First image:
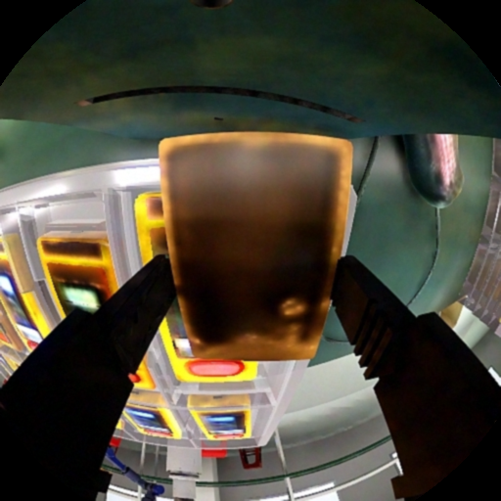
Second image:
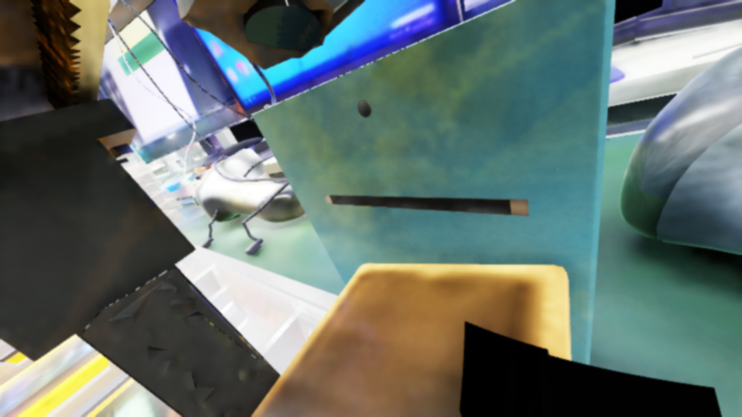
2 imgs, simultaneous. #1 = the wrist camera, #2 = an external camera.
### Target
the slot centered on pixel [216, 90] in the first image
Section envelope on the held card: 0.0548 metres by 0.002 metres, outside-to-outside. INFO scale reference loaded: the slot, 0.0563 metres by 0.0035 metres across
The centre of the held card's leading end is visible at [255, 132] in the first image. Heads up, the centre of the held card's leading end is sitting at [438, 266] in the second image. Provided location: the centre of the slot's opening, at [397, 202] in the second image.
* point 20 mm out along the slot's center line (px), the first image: [206, 189]
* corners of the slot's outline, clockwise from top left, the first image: [84, 100], [354, 116], [345, 119], [92, 103]
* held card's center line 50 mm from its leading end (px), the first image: [254, 293]
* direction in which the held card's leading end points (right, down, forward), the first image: [0.00, -0.92, -0.39]
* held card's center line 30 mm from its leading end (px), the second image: [388, 380]
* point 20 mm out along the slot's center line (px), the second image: [352, 250]
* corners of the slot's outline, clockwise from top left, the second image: [328, 195], [509, 199], [511, 214], [333, 203]
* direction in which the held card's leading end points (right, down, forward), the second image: [0.49, -0.56, 0.67]
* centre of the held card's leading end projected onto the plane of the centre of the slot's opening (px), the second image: [446, 254]
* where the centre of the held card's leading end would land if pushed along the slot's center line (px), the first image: [257, 115]

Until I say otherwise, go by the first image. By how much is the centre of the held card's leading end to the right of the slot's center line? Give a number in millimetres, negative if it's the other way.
10

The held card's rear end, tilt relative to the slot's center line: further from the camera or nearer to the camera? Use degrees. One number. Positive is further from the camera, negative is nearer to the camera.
0

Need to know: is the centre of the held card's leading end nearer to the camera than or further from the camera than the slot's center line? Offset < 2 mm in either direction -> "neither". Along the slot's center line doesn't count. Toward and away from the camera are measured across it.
further

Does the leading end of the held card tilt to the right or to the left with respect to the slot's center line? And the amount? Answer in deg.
left, 6°

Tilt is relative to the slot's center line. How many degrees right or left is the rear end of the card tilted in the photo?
6° right.

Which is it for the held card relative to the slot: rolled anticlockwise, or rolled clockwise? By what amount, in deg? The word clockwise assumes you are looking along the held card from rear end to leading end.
anticlockwise, 9°

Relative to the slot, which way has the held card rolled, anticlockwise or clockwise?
anticlockwise
